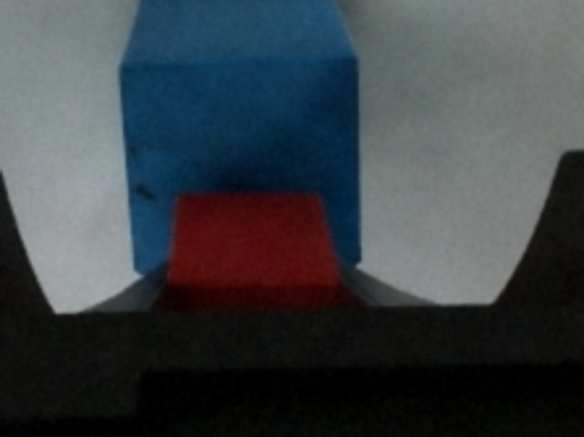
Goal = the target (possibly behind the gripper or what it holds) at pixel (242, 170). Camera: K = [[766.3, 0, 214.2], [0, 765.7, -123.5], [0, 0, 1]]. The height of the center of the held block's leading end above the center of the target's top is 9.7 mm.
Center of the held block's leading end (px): (249, 261)
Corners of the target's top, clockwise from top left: (115, 66), (359, 55), (363, 270), (133, 278)
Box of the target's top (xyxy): [115, 55, 363, 278]
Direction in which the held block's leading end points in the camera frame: [0.02, -0.12, 0.99]
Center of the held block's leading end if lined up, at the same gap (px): (243, 198)
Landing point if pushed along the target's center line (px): (247, 230)

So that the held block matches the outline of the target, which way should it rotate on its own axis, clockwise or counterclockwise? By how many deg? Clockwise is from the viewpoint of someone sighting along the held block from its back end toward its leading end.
2 degrees counterclockwise

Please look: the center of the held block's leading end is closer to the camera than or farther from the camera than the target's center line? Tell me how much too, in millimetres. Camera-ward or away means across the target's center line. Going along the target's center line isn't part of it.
14.0 mm farther

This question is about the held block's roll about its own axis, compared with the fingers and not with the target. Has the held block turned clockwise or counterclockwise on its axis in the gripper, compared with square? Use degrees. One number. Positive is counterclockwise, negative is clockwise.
-1

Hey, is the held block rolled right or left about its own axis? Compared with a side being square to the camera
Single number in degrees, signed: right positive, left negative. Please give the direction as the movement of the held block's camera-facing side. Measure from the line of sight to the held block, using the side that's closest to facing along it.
2
